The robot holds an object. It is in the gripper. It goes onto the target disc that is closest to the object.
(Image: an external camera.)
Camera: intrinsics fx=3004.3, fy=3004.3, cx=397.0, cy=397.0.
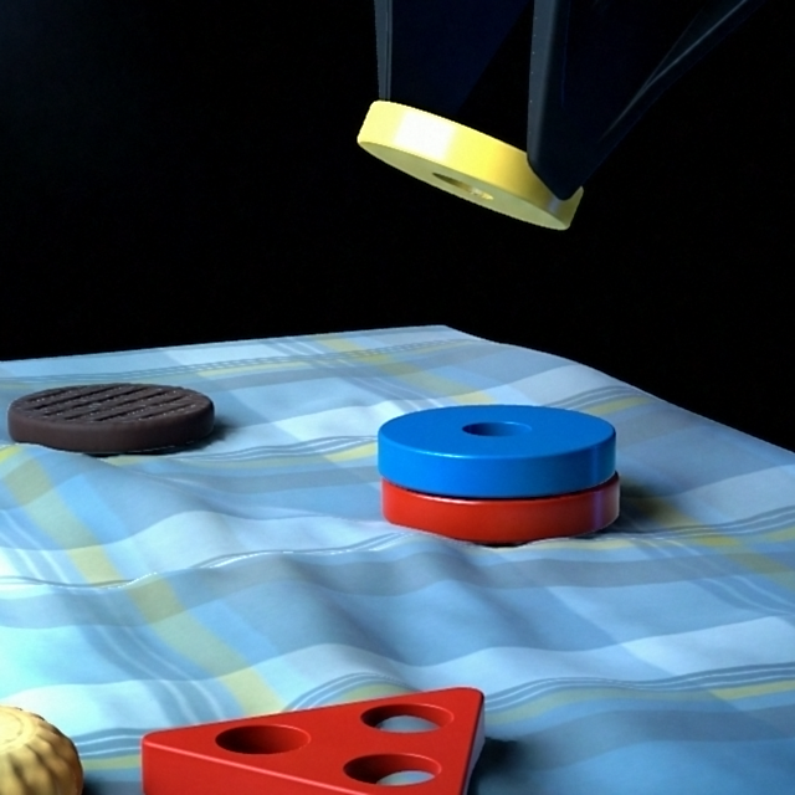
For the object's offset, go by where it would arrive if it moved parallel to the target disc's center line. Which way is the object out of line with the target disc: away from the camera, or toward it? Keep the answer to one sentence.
It is out of line away from the camera.
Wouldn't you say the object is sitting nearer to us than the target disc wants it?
No
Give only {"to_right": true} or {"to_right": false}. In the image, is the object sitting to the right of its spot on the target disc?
{"to_right": false}
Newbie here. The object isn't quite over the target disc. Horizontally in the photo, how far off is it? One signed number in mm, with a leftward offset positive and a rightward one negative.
+6.6 mm
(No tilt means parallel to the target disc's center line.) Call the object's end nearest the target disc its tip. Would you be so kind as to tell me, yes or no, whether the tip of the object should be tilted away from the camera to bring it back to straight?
Yes
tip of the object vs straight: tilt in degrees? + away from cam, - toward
-14°
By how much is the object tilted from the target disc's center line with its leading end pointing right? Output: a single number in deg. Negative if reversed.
-23
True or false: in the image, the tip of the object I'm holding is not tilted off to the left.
False
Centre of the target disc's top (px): [496, 428]
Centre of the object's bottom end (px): [462, 186]
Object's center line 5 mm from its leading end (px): [471, 162]
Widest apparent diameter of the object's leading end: 229 px
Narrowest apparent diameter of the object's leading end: 23 px
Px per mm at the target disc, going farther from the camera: 1.2
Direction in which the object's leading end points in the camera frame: [-0.38, 0.92, -0.03]
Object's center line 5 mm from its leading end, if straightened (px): [461, 160]
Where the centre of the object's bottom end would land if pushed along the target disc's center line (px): [462, 393]
